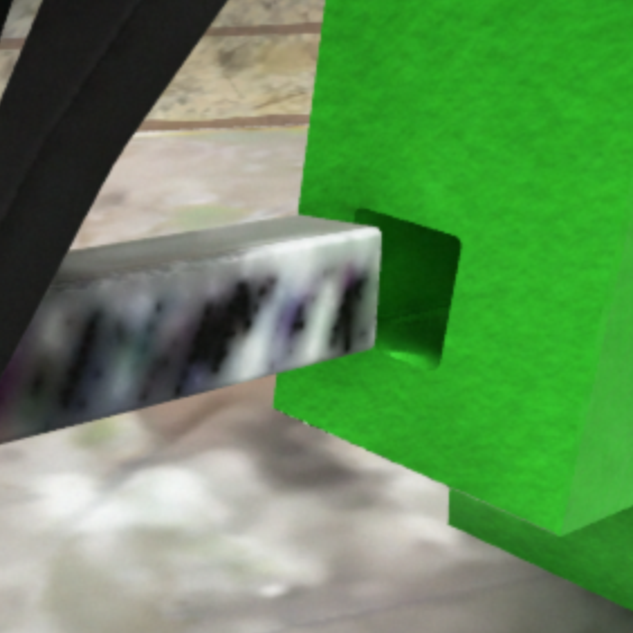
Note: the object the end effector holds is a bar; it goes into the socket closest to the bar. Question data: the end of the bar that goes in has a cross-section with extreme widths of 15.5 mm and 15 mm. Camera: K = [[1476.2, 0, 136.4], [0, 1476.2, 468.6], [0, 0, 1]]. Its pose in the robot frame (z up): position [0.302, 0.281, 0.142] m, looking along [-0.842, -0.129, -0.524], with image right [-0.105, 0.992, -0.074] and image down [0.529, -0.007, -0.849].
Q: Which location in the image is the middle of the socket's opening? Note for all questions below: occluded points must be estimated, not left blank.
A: (396, 289)

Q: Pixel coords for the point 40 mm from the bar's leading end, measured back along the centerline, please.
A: (95, 332)

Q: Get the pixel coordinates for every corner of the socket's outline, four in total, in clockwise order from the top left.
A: (355, 205), (463, 237), (439, 374), (336, 335)

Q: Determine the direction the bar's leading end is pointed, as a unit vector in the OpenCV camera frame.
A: [0.74, -0.22, 0.63]

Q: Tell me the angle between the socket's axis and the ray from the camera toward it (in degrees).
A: 39 degrees

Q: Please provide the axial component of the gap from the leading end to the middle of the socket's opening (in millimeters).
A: 5 mm

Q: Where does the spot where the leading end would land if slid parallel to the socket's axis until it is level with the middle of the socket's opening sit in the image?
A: (362, 275)

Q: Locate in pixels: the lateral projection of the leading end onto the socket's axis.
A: (372, 294)

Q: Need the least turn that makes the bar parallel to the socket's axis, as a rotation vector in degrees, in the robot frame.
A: [-1, -1, 0]

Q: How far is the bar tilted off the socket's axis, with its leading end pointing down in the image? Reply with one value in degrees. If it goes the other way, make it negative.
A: -1

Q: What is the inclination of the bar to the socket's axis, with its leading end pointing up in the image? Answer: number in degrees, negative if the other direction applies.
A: 1

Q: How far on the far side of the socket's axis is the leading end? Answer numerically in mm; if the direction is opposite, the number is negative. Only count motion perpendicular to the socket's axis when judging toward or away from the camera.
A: 5

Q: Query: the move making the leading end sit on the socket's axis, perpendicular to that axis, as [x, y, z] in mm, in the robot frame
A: [3.9, 4.2, -0.2]

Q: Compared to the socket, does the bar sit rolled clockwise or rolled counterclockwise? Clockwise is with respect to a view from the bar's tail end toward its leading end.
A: Counterclockwise

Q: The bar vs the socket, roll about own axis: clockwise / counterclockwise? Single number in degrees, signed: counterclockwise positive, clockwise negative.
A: 7

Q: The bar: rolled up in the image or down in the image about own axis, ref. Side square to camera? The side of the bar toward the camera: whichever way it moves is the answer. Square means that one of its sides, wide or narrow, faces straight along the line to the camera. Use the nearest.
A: Down

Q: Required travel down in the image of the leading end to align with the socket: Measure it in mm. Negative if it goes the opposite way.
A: 3

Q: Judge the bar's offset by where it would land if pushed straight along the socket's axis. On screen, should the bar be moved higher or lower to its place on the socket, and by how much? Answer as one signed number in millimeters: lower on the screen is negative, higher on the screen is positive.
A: -3 mm

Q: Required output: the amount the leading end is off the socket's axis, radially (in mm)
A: 6 mm
